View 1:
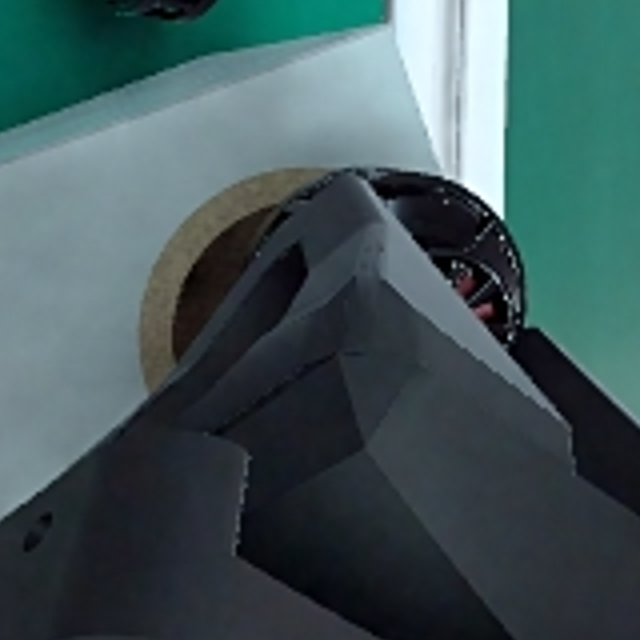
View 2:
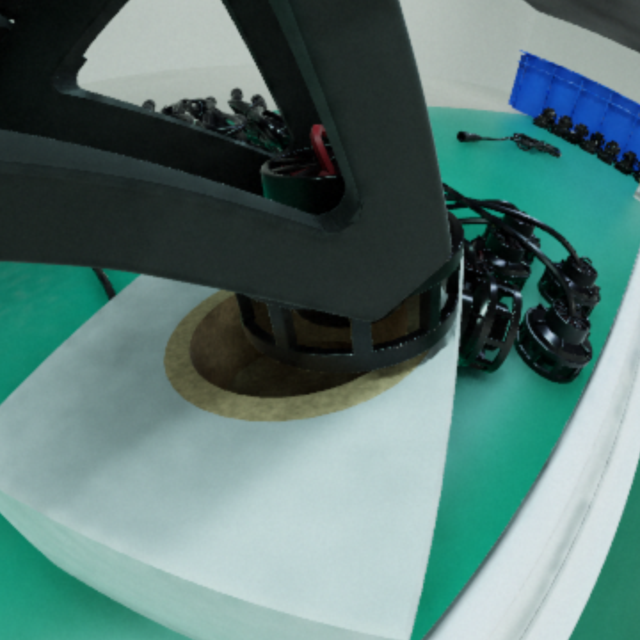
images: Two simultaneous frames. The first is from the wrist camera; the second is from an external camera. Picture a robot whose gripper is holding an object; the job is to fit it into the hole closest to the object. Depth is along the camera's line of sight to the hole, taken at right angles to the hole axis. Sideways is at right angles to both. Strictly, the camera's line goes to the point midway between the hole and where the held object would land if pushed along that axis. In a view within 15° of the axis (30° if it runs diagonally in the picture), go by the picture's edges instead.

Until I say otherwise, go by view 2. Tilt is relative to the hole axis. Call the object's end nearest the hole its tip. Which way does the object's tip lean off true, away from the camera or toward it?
Away

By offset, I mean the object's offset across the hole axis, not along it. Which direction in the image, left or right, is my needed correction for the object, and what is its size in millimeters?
Left, 10.0 mm
